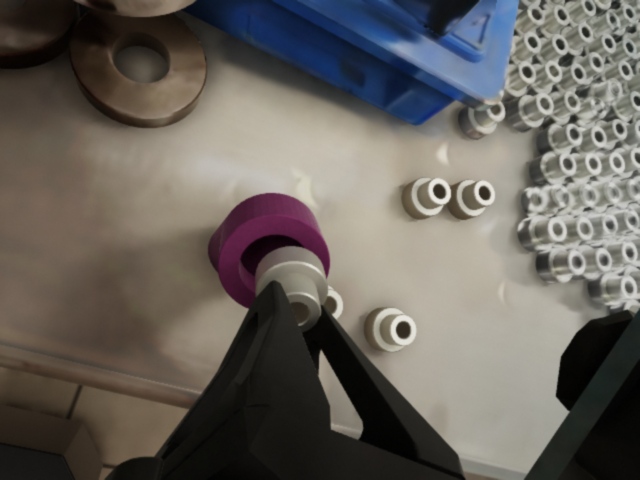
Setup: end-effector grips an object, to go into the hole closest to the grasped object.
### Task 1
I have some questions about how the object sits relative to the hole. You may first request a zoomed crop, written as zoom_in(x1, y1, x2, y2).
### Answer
zoom_in(220, 160, 410, 350)
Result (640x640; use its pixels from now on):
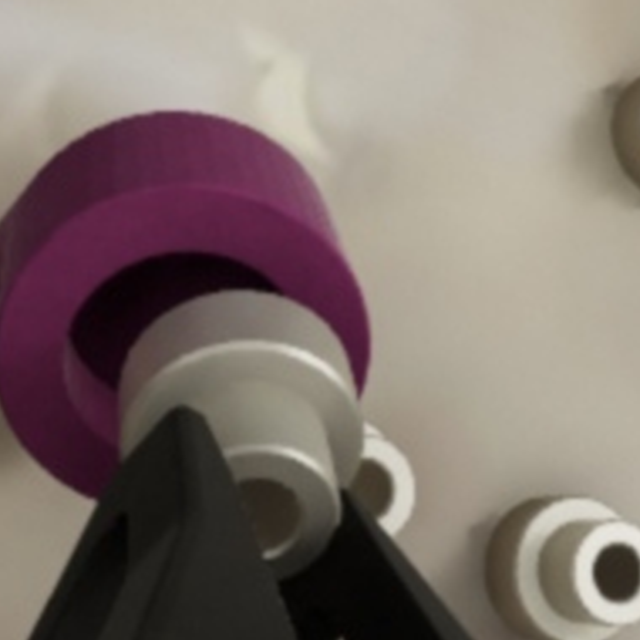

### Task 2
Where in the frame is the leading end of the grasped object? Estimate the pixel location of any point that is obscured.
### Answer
(236, 391)

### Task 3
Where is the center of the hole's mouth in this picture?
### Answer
(185, 361)

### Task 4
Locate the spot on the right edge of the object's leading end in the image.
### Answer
(350, 374)

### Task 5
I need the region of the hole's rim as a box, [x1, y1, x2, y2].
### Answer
[62, 251, 304, 463]

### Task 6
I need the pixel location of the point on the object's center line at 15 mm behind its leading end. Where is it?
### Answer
(245, 461)

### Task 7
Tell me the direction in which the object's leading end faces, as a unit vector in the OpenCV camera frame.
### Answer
[-0.14, -0.48, 0.87]

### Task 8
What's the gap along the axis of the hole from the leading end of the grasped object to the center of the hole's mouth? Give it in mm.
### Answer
10.7 mm

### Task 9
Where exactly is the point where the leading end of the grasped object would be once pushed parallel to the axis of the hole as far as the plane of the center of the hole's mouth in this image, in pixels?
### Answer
(228, 351)

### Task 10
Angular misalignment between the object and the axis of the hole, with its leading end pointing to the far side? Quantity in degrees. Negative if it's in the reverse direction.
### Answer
-3

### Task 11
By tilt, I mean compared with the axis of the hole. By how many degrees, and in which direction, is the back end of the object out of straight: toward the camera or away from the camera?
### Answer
3°, away from the camera

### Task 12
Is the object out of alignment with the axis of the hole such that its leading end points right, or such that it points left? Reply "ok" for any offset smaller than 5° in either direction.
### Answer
ok

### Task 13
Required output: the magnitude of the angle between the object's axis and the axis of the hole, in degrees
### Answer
4
